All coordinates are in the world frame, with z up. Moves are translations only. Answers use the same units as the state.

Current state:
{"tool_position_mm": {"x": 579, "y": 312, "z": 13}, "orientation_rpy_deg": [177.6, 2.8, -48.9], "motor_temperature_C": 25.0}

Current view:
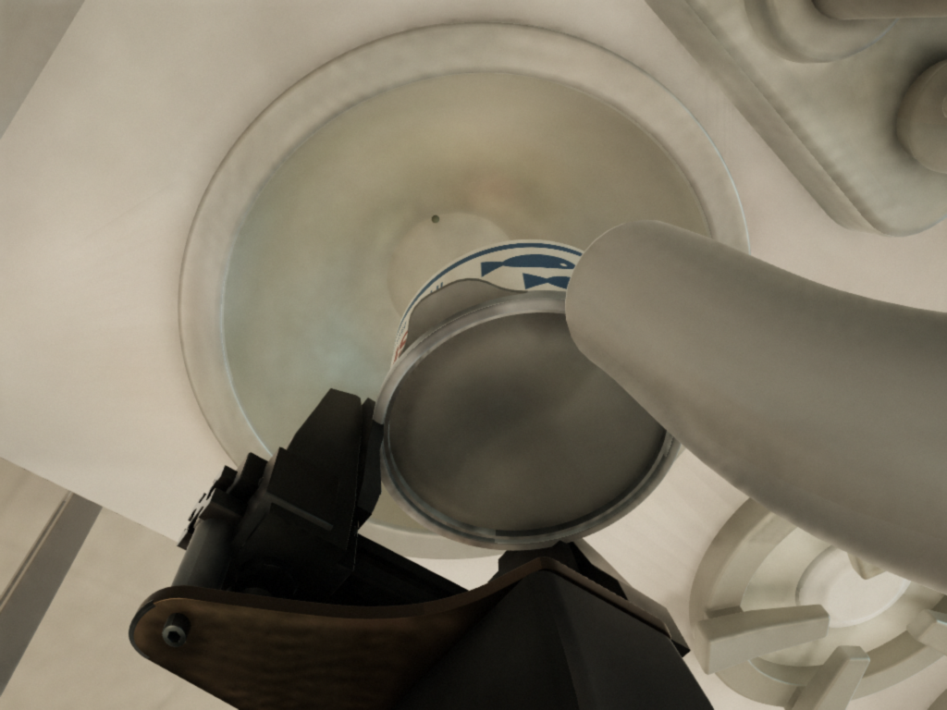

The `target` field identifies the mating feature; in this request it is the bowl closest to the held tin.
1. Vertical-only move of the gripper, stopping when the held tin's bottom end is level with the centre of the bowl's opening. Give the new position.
{"x": 579, "y": 312, "z": -13}

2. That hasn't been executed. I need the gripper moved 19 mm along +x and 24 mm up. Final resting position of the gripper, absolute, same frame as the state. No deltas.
{"x": 598, "y": 312, "z": 37}
